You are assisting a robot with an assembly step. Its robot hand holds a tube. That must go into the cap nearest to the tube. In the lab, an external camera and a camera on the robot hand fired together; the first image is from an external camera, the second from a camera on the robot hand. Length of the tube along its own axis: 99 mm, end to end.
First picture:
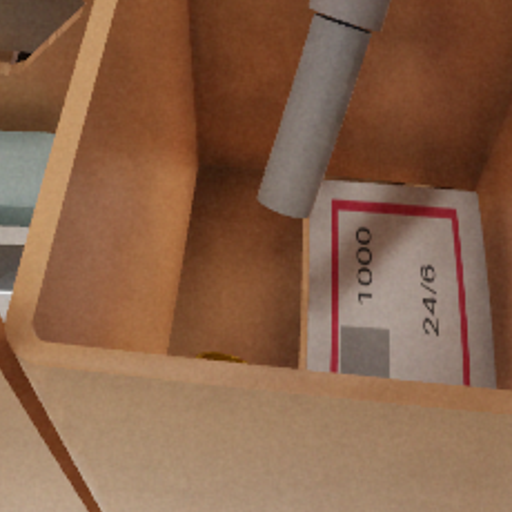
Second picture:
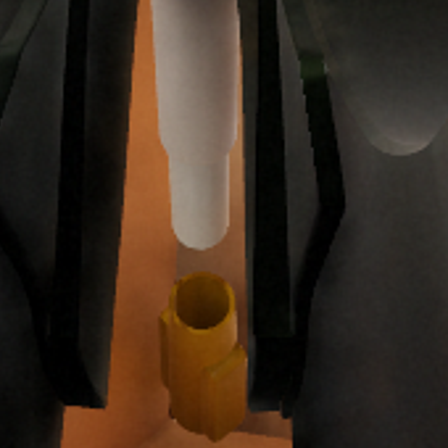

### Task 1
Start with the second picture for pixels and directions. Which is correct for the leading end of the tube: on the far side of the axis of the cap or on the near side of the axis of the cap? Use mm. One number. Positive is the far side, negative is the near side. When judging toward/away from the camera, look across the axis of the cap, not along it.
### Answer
-3.3
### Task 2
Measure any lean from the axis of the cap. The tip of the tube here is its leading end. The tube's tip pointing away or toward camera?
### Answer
away
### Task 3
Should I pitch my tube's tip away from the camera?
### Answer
No.
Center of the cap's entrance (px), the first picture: (227, 366)
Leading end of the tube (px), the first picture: (283, 205)
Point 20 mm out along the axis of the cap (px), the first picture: (267, 237)
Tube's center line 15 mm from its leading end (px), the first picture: (319, 100)
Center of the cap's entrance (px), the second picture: (201, 302)
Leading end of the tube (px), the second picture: (200, 221)
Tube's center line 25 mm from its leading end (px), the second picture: (198, 133)
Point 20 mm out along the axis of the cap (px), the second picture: (201, 222)
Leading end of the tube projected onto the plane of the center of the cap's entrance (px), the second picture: (201, 323)
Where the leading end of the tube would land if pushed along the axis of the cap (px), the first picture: (231, 375)
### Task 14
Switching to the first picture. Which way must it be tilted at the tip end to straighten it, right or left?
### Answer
right
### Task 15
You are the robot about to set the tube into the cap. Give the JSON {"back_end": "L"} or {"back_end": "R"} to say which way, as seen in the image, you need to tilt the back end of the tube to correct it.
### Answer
{"back_end": "L"}
